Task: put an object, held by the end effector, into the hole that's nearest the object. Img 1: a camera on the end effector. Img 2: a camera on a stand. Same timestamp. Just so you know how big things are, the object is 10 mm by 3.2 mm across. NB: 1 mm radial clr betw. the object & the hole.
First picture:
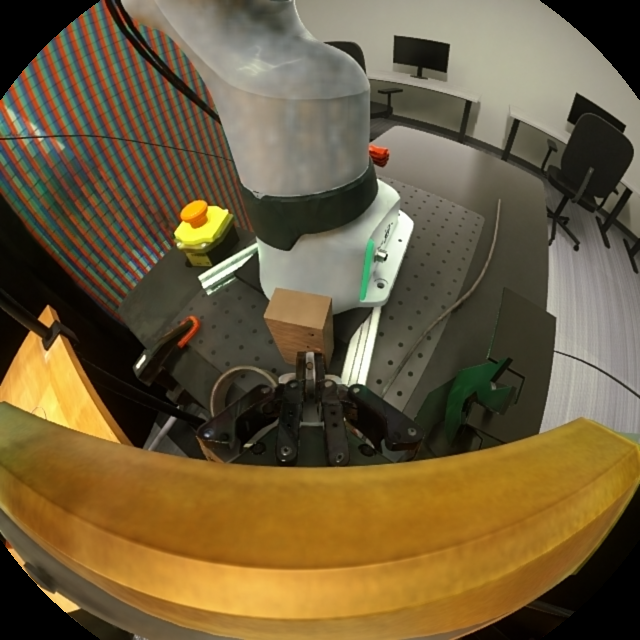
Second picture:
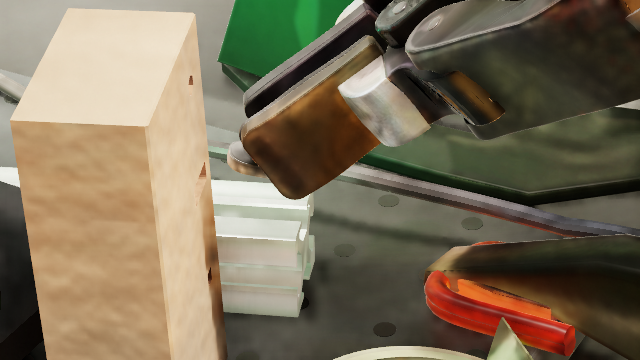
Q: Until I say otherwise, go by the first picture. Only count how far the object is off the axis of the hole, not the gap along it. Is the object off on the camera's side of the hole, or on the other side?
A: the camera's side
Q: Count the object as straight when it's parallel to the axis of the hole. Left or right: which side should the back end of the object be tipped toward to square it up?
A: Left
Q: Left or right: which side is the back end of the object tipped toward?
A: Right
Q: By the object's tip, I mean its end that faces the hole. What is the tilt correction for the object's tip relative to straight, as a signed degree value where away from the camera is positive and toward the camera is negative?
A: +15°
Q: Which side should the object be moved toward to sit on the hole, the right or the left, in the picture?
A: right
